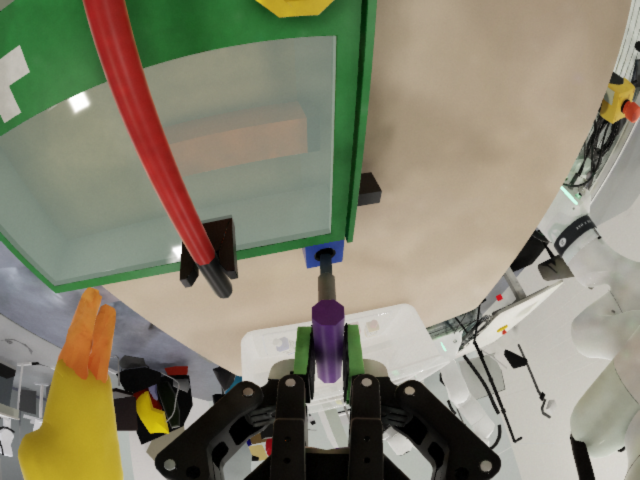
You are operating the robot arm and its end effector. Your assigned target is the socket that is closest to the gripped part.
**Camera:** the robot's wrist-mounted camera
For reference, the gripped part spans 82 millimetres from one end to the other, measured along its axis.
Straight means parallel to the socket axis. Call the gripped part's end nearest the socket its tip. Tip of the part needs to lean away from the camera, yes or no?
No
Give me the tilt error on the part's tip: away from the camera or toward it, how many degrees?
Away from the camera, 14°
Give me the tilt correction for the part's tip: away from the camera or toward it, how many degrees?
Toward the camera, 14°
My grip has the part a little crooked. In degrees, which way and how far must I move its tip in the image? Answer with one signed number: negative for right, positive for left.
10°
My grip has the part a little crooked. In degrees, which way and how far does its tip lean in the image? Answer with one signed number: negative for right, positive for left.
-10°
